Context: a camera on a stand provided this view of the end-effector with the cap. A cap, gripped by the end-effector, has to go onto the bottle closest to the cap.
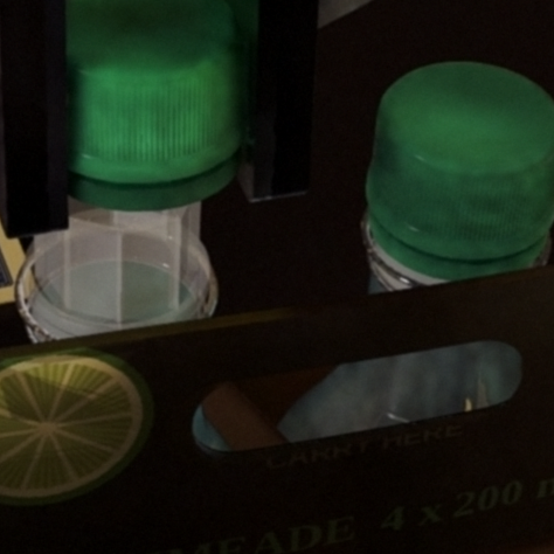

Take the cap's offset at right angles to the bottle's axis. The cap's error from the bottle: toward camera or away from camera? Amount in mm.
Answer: Toward camera, 1 mm.
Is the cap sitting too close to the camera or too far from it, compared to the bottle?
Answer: Too close
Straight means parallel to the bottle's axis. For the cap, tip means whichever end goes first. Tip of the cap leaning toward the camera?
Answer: Yes
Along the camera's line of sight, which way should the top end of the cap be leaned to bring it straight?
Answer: Toward the camera
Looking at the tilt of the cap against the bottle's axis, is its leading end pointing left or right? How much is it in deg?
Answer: 2 degrees right
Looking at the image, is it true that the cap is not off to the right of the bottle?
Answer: No
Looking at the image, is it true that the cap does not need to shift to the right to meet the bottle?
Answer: Yes
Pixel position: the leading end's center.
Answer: (142, 155)
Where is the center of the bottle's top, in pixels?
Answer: (118, 182)
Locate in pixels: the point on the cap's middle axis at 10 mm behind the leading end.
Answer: (140, 87)
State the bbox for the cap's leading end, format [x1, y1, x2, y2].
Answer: [40, 103, 242, 213]
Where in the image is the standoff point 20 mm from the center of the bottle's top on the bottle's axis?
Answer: (119, 53)
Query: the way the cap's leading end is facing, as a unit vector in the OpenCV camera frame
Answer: [-0.05, 0.84, 0.54]
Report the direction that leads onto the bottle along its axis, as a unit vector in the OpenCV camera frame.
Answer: [-0.09, 0.79, 0.61]
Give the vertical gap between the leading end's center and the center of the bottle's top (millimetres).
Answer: 5
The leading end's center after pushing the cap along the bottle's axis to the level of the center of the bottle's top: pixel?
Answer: (141, 187)
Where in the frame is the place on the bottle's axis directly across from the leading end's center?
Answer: (118, 151)
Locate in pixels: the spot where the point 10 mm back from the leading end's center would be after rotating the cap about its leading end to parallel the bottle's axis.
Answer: (143, 91)
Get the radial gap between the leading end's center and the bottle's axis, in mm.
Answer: 3
